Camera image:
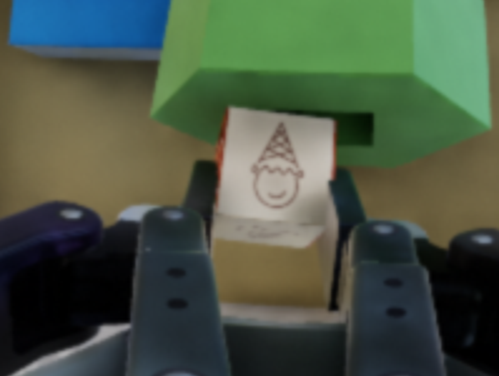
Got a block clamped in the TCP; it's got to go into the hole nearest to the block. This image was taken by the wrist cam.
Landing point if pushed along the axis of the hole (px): [274, 123]
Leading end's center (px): [273, 132]
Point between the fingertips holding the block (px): [269, 202]
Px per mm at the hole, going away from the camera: 1.1
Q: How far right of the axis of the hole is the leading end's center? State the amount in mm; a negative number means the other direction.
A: -11.3
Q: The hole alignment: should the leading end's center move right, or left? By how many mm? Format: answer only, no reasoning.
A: Right, 11.3 mm
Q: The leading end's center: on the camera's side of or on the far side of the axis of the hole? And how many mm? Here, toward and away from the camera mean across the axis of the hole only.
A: Unclear from this view: somewhere between 7.0 mm to the camera's side and 4.0 mm to the far side. I'd look again from closer, or from another side.
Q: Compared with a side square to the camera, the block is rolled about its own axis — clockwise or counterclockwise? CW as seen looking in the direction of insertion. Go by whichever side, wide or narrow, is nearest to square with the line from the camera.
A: Clockwise
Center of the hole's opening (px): [316, 129]
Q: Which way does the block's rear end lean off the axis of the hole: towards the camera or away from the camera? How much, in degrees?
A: Towards, 4 deg
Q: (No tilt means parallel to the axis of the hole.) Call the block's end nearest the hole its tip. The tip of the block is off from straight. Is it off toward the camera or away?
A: away
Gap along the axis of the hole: 2.4 mm
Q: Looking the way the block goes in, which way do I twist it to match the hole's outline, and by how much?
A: Counterclockwise, 15°
